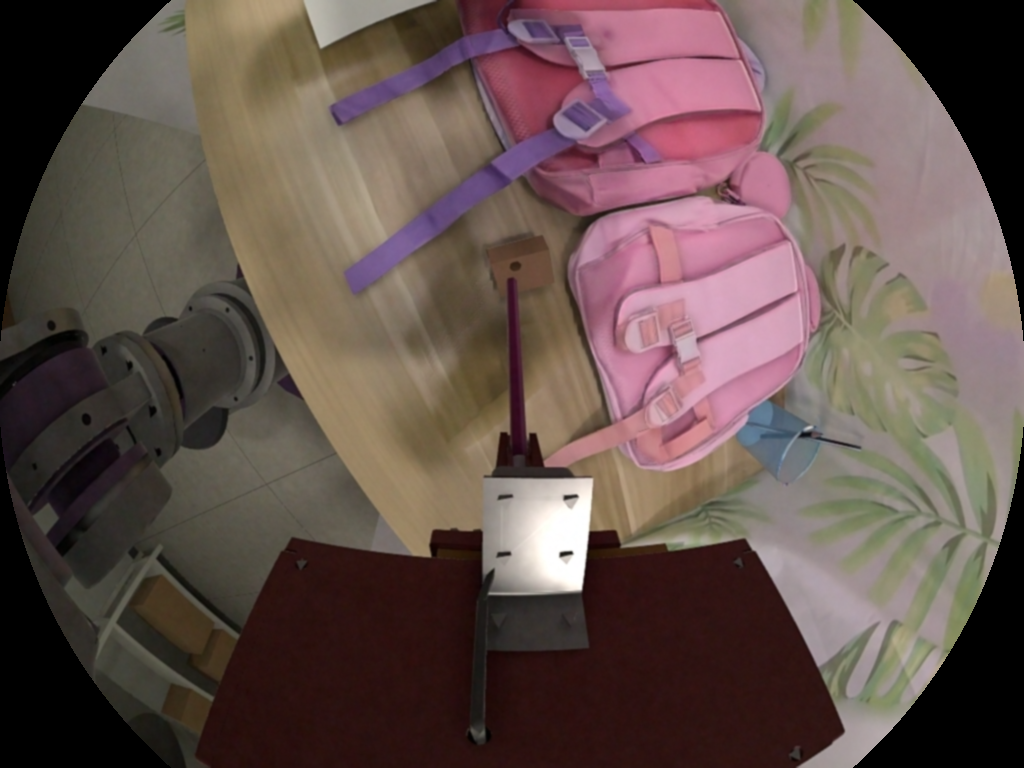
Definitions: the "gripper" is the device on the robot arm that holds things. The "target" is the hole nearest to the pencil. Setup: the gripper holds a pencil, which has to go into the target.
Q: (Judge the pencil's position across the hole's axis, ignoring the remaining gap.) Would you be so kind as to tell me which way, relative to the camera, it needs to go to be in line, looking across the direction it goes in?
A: Away from the camera
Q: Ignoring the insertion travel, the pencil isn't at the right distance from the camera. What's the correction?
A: Move it farther from the camera.
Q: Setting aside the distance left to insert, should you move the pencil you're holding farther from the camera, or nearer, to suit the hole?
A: Farther
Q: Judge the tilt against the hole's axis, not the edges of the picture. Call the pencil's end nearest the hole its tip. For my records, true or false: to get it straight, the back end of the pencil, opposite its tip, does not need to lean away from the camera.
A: False
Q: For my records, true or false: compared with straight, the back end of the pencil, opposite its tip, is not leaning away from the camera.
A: True
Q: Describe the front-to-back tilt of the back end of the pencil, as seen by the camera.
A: Leaning toward the camera
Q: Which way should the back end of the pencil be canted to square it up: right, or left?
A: It should be canted right.
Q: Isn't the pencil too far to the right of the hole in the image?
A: No
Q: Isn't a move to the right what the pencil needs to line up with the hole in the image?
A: Yes
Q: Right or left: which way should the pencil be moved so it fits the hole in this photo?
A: right
